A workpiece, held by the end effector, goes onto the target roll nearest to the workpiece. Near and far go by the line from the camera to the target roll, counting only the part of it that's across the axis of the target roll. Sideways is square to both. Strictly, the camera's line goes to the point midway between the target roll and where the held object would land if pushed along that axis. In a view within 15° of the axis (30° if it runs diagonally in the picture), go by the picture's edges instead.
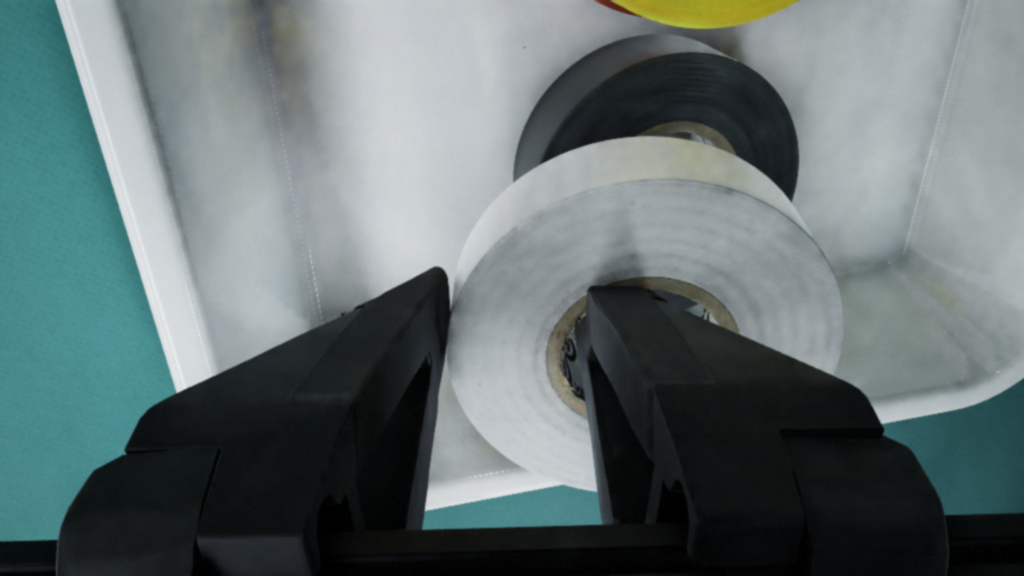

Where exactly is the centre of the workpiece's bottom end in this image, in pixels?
(631, 303)
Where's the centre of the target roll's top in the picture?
(669, 197)
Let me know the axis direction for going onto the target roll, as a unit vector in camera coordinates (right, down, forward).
[-0.22, -0.49, 0.84]
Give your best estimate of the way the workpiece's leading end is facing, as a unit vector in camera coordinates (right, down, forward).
[0.01, -0.55, 0.84]
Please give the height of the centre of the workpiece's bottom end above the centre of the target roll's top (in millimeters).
24.2 mm
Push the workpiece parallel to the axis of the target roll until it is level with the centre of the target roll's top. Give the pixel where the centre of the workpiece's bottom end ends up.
(596, 252)
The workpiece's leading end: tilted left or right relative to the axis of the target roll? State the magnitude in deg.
right, 12°
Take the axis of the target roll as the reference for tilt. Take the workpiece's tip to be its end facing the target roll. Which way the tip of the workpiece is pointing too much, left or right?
It points too much to the right.
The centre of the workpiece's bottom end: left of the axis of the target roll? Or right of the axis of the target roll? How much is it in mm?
left, 21.4 mm
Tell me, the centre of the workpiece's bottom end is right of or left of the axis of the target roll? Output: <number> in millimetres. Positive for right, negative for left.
-21.4
